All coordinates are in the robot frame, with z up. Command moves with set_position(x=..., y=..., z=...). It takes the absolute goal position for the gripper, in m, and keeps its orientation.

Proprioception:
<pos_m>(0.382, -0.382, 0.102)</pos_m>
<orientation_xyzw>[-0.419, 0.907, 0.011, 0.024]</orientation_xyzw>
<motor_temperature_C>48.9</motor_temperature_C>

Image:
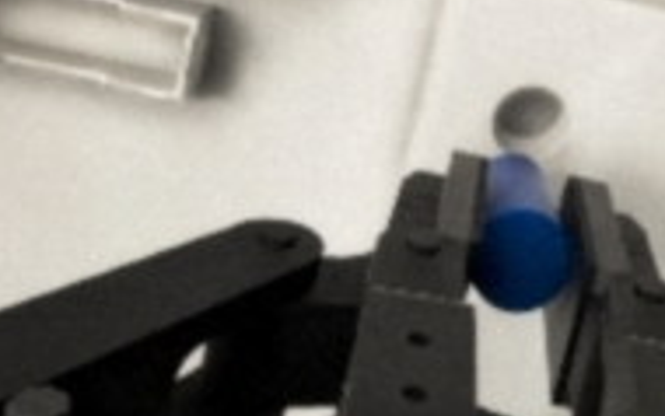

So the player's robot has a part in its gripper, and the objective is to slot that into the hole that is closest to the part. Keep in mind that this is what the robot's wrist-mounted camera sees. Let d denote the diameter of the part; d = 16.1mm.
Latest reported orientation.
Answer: [-0.419, 0.907, 0.011, 0.024]
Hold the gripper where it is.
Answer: set_position(x=0.382, y=-0.382, z=0.102)
